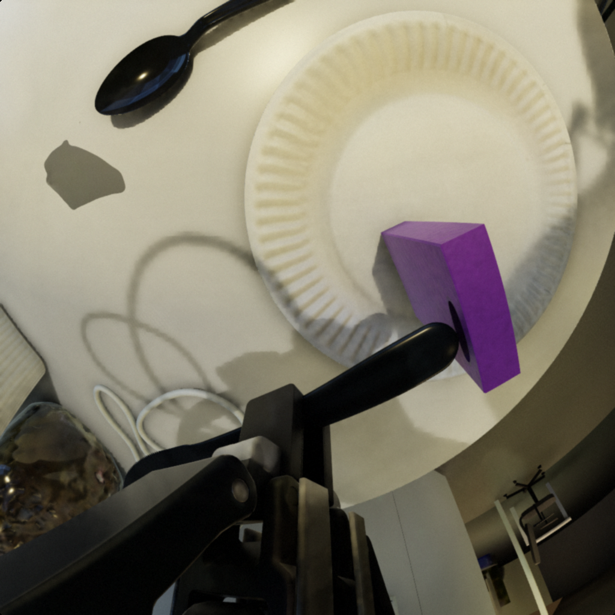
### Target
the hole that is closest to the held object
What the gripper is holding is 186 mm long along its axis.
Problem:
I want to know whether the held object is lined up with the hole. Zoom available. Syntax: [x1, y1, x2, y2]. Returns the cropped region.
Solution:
[270, 230, 520, 480]
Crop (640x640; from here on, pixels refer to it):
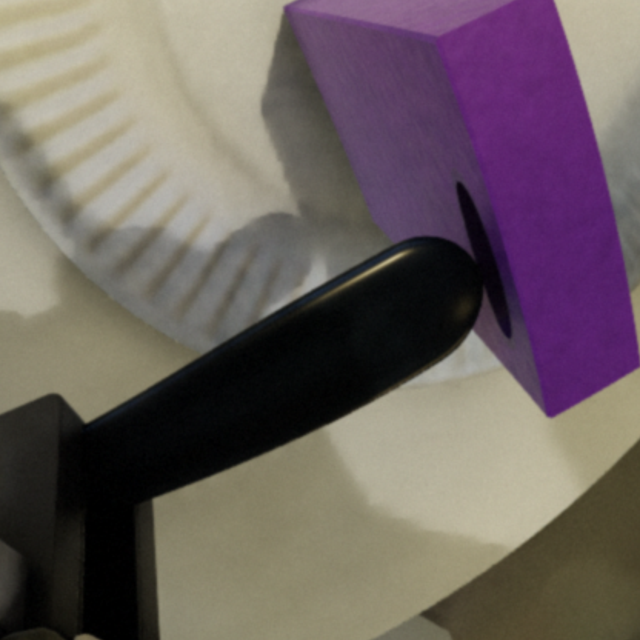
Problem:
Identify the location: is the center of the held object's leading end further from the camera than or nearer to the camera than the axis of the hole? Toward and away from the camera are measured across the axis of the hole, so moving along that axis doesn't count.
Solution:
further
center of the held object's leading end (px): (477, 268)
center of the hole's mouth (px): (486, 263)
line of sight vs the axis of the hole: 75°
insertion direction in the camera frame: [0.89, -0.42, -0.17]
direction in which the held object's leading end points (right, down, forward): [0.85, -0.50, -0.16]
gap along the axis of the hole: 1 mm
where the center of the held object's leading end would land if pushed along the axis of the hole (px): (483, 265)
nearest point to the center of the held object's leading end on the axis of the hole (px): (480, 266)
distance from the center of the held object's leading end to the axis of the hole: 2 mm
